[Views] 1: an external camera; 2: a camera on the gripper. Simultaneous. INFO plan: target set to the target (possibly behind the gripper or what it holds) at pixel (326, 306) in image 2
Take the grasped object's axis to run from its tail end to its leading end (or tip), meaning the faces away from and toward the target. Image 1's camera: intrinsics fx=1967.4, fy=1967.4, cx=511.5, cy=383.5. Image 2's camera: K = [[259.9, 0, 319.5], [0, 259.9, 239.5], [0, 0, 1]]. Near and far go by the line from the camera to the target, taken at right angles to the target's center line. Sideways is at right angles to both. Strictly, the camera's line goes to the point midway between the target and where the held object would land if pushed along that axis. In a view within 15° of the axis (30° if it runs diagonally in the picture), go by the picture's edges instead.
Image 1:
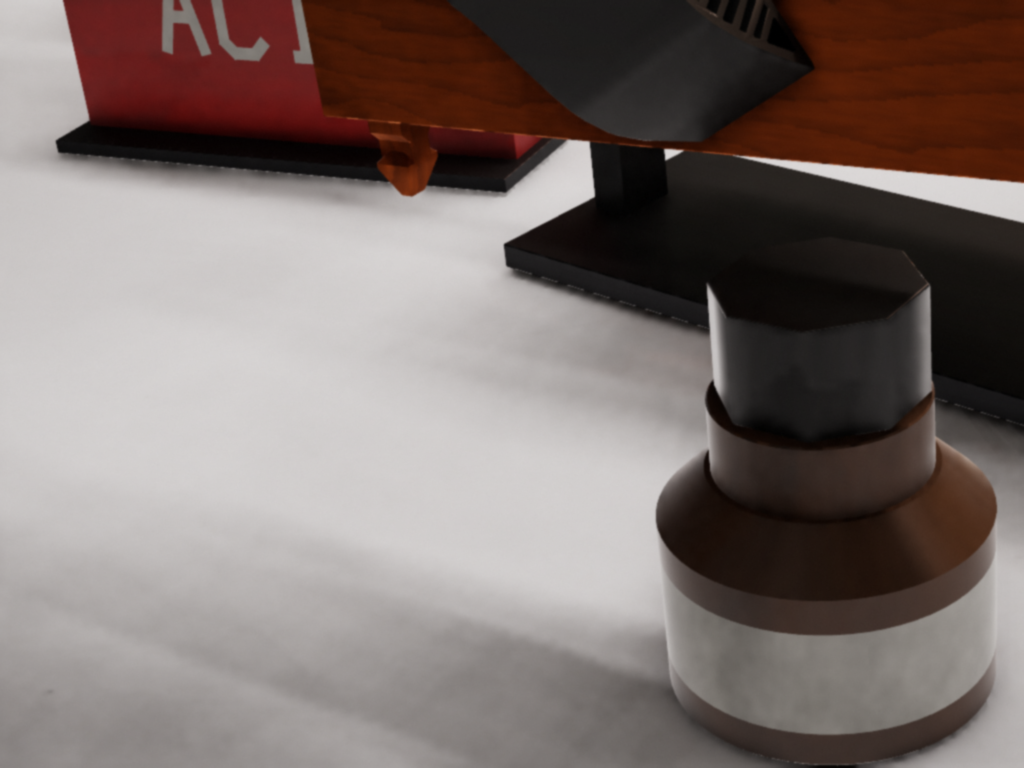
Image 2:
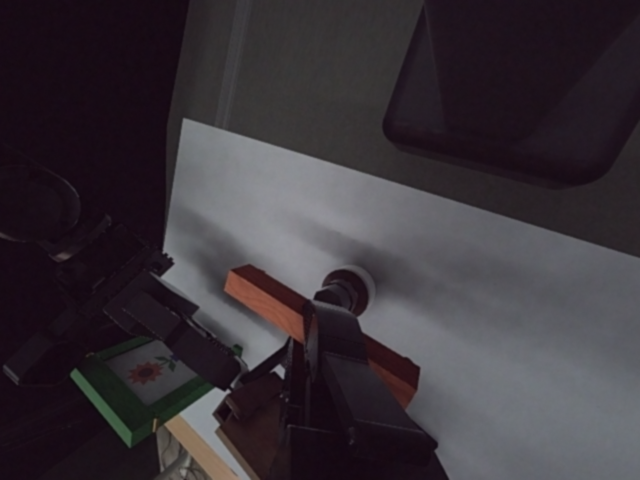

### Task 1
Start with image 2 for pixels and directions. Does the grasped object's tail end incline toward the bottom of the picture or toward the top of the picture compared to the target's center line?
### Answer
Down
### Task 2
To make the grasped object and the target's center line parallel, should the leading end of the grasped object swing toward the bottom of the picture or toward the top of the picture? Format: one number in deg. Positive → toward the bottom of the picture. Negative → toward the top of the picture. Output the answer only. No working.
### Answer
+3
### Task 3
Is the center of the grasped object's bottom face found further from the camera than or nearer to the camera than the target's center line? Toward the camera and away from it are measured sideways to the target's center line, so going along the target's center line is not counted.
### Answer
Nearer
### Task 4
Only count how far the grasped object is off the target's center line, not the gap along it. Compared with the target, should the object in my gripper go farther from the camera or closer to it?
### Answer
It should go farther from the camera.
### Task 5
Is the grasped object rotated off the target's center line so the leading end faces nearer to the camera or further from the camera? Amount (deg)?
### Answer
1° further
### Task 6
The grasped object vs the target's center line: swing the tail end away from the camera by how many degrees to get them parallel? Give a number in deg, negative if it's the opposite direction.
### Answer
+1
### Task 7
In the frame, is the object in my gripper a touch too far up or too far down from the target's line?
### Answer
down
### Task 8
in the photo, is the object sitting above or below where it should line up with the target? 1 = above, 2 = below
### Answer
2
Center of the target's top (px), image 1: (815, 281)
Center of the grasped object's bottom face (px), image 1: (786, 239)
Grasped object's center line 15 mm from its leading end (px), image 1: (776, 141)
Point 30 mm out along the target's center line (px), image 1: (807, 86)
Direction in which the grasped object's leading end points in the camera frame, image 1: [0.15, 0.89, 0.42]
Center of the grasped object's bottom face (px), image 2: (328, 311)
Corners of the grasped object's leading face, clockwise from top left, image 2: (263, 269), (410, 358), (407, 362), (262, 273)
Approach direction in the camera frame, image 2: [0.47, -0.09, 0.88]
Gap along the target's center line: 6.1 mm
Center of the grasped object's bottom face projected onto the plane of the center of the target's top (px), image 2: (331, 308)
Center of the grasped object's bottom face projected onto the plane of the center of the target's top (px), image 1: (788, 277)
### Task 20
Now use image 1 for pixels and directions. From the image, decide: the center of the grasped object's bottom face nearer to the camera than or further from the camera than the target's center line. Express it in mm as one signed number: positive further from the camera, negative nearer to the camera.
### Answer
+2.1
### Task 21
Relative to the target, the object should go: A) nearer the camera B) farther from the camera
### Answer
A
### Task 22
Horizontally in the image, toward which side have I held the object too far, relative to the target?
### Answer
The left.
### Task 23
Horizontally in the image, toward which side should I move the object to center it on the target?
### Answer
The right.
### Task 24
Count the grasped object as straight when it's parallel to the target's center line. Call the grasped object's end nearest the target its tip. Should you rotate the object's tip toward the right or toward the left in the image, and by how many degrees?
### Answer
Toward the left, 2°
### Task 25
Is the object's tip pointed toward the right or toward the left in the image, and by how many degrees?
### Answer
Toward the right, 2°
